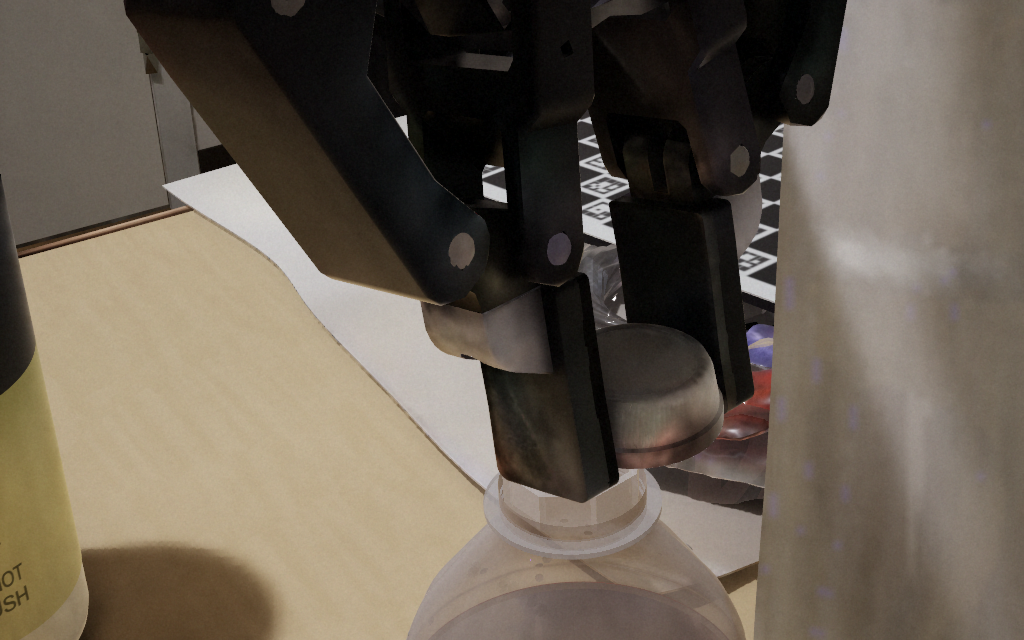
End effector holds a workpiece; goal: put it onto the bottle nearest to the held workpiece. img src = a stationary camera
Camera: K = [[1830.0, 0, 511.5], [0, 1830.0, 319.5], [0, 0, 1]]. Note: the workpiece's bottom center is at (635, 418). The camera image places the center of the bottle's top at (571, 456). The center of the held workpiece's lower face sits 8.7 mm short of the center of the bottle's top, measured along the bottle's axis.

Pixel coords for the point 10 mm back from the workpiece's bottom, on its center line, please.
(633, 367)
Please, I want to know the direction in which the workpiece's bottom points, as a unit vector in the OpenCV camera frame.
[0.06, 0.87, 0.50]
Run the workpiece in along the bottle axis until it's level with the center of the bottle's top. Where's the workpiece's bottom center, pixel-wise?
(635, 461)
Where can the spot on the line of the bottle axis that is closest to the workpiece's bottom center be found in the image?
(570, 413)
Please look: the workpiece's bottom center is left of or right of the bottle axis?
Right
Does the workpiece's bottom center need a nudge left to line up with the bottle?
Yes
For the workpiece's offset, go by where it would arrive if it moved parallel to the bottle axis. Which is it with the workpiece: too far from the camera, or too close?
Too close to the camera, 1.7 mm.
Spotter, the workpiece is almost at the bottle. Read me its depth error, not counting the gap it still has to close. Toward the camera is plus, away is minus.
+1.7 mm
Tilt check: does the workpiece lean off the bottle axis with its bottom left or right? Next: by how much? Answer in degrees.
Right, 1.1°
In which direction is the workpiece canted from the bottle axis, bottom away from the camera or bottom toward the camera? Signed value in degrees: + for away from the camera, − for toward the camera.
-0.7
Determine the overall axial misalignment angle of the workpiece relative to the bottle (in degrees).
1.3°
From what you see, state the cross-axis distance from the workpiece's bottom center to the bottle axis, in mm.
11.1 mm
